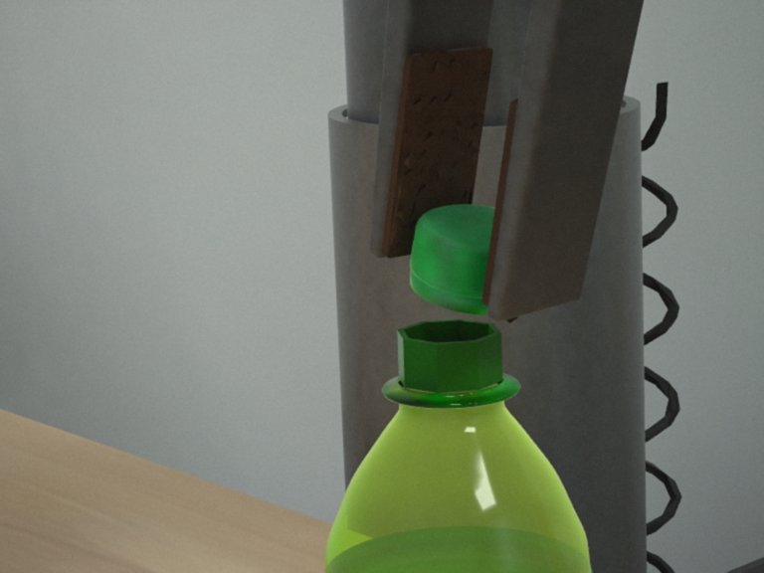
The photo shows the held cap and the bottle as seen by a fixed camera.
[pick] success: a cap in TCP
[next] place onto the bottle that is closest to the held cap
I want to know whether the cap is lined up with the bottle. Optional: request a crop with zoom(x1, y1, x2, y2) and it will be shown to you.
zoom(350, 140, 590, 380)
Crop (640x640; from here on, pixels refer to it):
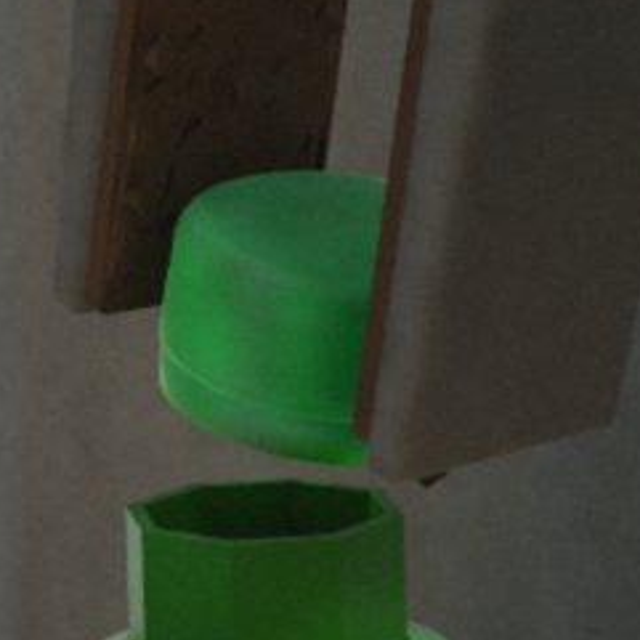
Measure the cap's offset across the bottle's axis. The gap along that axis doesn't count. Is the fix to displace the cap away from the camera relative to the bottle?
Yes
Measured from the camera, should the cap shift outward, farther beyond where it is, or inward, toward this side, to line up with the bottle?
Outward
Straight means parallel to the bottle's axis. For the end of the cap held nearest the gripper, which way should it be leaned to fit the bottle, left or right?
left
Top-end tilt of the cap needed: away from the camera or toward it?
The top end needs tilting 11° away from the camera.
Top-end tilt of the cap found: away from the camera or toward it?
The top end is tilted 11° toward the camera.
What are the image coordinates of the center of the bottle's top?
(263, 509)
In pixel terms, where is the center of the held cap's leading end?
(327, 394)
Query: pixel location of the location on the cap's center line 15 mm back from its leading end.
(349, 233)
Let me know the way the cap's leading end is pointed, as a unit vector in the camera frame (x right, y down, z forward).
[-0.11, 0.91, 0.40]
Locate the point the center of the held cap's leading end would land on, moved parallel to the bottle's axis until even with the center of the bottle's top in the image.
(331, 521)
